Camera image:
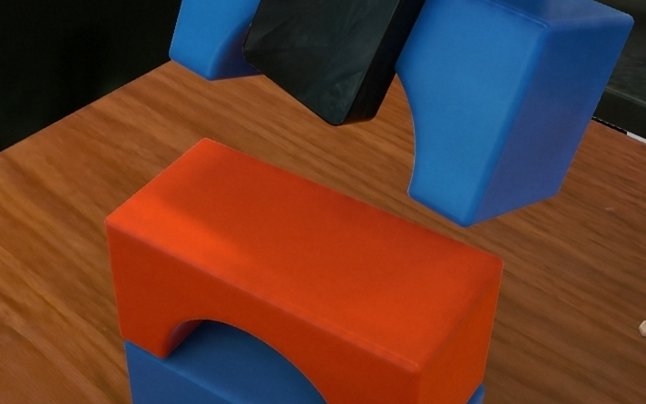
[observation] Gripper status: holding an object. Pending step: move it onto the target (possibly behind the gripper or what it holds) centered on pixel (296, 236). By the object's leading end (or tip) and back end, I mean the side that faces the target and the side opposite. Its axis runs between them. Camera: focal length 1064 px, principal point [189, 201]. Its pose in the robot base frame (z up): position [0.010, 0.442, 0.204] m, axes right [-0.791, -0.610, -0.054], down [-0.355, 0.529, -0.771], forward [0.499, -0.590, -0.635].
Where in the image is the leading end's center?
[353, 125]

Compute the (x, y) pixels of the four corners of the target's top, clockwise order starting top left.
[99, 218], [203, 132], [509, 256], [418, 373]

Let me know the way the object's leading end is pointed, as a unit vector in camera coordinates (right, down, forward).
[-0.24, 0.87, 0.43]

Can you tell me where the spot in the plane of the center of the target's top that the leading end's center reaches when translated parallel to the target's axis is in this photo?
[349, 202]

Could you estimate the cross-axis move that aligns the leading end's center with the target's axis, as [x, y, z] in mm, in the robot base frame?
[2.6, 12.3, 0.0]

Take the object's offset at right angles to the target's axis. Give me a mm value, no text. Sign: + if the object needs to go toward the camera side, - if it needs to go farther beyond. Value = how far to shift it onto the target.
9

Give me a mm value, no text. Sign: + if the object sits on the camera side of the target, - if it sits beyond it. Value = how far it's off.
-9

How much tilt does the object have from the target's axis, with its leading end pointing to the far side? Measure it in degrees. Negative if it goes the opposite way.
-15

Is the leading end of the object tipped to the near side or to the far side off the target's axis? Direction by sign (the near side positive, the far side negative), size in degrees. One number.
15

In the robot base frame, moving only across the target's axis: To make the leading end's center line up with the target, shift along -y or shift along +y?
+y

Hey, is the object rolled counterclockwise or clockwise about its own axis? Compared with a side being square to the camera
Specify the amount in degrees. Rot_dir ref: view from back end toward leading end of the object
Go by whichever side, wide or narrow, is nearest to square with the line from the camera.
clockwise, 30°

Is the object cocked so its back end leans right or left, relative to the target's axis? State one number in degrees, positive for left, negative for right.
-15

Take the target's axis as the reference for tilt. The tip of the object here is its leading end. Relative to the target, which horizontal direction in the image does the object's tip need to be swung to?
Right

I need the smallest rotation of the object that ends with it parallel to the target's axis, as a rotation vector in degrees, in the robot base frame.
[-21, 6, 0]

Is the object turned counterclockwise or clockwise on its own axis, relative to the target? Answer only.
clockwise
